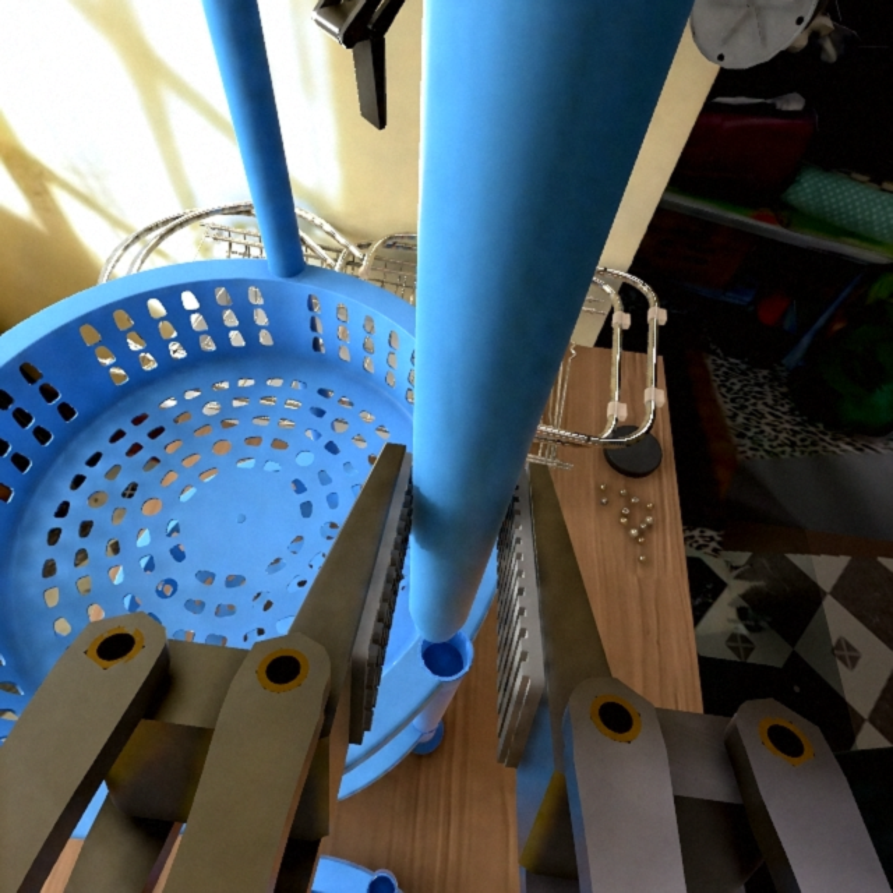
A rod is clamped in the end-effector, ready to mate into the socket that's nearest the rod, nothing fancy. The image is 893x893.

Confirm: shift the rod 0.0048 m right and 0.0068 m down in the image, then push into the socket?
Yes. It's already straight, so go ahead.

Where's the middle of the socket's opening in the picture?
(445, 651)

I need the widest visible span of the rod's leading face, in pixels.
46 px

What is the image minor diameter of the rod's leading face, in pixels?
45 px

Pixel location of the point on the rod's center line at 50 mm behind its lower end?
(445, 576)

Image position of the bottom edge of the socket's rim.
(445, 677)

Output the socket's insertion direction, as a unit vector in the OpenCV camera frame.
[-0.07, 0.53, 0.85]

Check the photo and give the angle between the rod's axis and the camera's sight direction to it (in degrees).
15°

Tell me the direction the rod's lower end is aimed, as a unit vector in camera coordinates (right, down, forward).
[-0.06, 0.53, 0.85]

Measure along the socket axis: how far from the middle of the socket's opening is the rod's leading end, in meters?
Can't tell exactly when looking along the axis: probably 0.0090 to 0.0340 m. A side view would settle it.

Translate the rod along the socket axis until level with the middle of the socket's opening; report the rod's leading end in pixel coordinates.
(434, 634)

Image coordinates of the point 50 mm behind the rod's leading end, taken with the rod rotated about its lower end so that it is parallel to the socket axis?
(445, 576)
